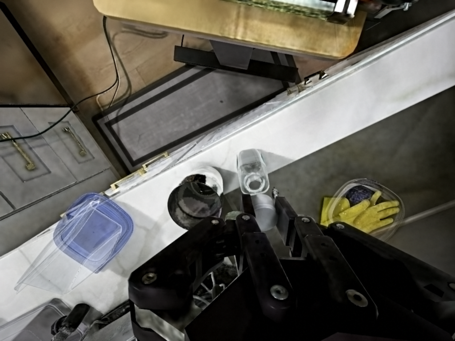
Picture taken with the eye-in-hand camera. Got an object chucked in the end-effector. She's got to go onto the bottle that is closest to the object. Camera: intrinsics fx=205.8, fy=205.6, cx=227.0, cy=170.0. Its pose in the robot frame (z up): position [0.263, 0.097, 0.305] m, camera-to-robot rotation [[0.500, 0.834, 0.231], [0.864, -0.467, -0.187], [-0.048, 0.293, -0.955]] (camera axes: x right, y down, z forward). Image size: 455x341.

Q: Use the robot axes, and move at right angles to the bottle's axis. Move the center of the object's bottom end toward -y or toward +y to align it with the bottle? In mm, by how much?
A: 1 mm -y
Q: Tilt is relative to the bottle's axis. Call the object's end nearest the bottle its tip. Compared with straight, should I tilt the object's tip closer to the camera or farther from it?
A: Farther from the camera.
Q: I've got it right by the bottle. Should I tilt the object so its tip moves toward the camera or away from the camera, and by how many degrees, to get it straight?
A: Tip away from the camera, 10°
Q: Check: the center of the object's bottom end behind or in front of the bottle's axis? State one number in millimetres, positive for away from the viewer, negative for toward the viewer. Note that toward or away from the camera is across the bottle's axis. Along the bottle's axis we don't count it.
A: -3
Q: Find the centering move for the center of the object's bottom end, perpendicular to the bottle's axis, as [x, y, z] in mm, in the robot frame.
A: [2.8, -1.3, 0.0]
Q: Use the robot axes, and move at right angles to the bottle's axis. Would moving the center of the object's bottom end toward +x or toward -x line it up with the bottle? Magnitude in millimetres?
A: 3 mm +x
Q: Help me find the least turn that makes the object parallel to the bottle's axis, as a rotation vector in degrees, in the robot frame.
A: [-2, -9, 0]
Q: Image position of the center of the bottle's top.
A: (255, 186)
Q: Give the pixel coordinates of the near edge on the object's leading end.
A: (257, 194)
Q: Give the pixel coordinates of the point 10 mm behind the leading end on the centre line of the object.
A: (261, 212)
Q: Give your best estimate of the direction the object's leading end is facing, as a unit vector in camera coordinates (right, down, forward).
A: [0.00, -0.44, 0.90]
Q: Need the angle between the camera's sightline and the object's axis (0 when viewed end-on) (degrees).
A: 37
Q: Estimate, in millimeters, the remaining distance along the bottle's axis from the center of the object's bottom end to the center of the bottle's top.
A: Hard to tell at this size: roughly 37 to 60 mm. A closer look would settle it.
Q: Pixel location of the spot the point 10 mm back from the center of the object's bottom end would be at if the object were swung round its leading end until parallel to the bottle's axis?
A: (261, 210)
